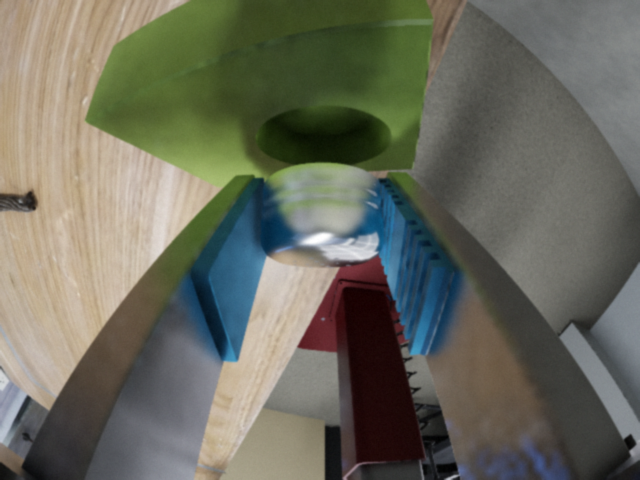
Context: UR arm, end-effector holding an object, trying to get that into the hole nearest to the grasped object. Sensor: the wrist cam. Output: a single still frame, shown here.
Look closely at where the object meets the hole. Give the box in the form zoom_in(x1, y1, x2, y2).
zoom_in(140, 0, 440, 300)
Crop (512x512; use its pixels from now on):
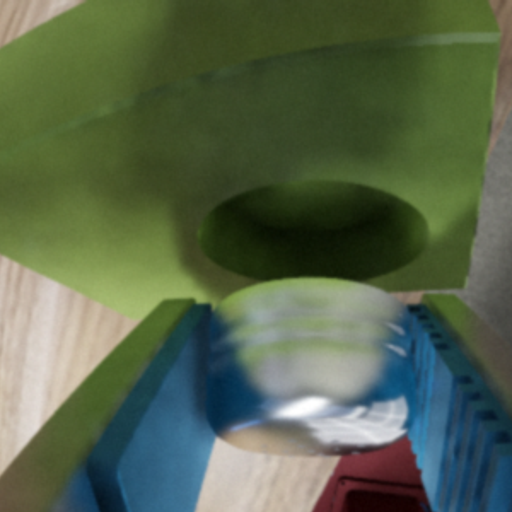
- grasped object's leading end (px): [311, 326]
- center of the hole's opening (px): [313, 243]
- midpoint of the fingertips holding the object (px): [310, 357]
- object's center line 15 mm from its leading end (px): [311, 413]
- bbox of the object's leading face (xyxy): [210, 277, 410, 359]
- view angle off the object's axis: 66 degrees
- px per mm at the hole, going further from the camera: 2.7
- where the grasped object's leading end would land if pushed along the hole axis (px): [310, 257]
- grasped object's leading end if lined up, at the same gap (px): [314, 316]
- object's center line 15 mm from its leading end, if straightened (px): [312, 415]
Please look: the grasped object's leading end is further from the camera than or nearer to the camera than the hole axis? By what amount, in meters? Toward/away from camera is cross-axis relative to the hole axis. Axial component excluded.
0.006 m further
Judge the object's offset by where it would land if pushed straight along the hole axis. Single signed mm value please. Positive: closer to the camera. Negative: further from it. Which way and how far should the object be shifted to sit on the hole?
6
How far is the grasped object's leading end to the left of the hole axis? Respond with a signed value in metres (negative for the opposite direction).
0.001
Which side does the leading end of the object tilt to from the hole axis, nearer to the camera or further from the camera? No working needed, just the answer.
further
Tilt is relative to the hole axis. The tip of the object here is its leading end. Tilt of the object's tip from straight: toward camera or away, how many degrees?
Away, 7°
